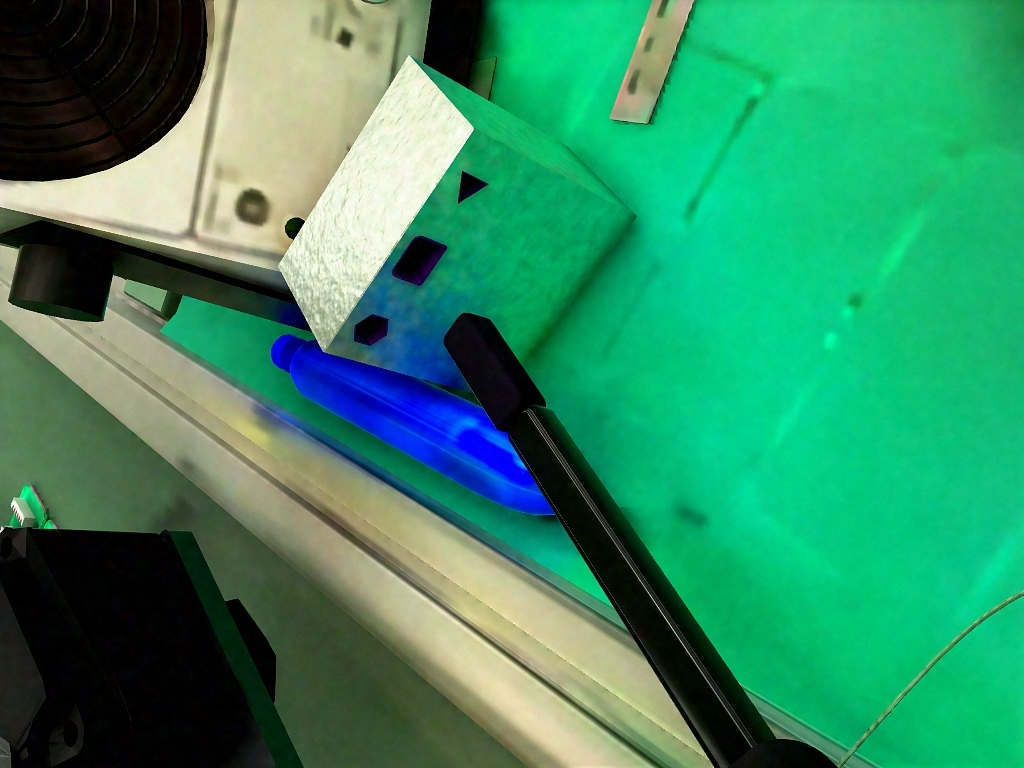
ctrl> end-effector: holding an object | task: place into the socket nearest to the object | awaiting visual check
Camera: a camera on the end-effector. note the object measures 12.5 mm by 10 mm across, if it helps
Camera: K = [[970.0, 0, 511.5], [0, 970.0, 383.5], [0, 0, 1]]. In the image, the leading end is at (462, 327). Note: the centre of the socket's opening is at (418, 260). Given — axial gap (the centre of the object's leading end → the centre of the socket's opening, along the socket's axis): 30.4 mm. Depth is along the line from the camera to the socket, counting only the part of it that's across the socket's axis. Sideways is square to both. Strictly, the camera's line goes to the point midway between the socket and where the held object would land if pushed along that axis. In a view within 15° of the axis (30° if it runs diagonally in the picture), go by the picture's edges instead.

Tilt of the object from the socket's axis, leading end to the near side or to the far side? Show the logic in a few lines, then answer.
If it were straight, the object would be seen about 47° from end-on
It's seen about 49° from end-on
Its rear end leans 49 - 47 = 2° to the far side, so its leading end points to the near side
Answer: near side

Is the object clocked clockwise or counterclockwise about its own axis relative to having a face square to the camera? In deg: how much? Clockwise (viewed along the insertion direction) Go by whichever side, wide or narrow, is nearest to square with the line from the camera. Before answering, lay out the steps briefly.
Across its leading end, its midline runs from (451, 342) to (474, 311)
Square to the camera, that would run from (445, 338) to (480, 315)
So it's rolled about 30° counterclockwise
Answer: counterclockwise, 30°

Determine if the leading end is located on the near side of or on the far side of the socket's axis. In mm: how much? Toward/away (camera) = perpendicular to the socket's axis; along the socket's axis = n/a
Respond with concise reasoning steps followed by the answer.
Leading end at (462, 327), socket at (418, 260)
Gap along the axis ≈ 30.4 mm
Pushed straight in, it lands at (420, 266)
Its miss has a component of 5.6 px to the far side
Scale that way ≈ 2.5 px/mm
Offset = 5.6 / 2.5 = 2.2 mm
Answer: far side, 2.2 mm
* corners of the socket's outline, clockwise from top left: (416, 236), (445, 247), (420, 283), (391, 273)
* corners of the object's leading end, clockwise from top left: (461, 307), (486, 315), (464, 345), (438, 339)
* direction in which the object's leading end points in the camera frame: [-0.44, -0.67, 0.59]
